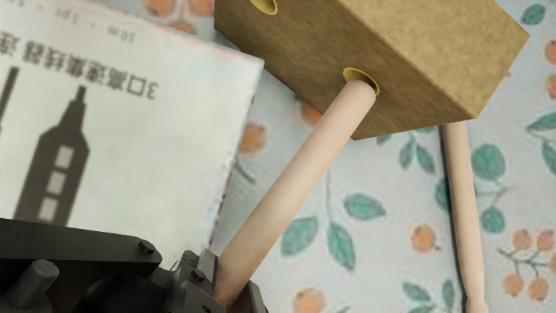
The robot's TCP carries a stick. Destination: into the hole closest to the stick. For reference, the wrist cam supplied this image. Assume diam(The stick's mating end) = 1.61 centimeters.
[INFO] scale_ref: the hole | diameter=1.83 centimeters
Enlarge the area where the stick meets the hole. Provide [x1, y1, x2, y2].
[310, 60, 430, 180]
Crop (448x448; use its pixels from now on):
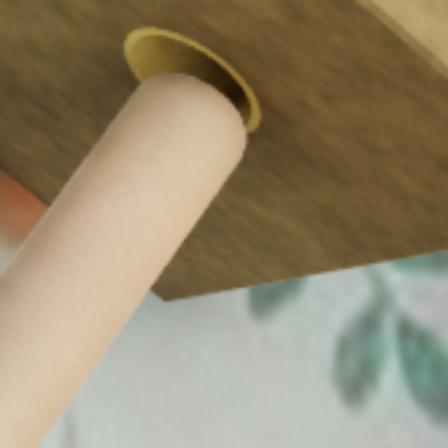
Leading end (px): [205, 99]
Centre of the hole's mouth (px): [190, 82]
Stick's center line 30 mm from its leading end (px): [77, 277]
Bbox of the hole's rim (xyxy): [132, 35, 251, 128]
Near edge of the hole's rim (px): [209, 56]
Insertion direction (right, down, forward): [0.59, -0.80, 0.14]
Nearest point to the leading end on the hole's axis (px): [183, 93]
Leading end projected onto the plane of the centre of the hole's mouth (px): [213, 88]

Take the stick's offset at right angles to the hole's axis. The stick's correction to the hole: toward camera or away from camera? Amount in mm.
Away from camera, 2.3 mm.

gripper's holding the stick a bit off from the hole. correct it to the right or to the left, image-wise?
to the left

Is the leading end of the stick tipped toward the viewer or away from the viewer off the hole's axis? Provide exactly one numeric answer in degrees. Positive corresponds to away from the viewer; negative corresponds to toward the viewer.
4
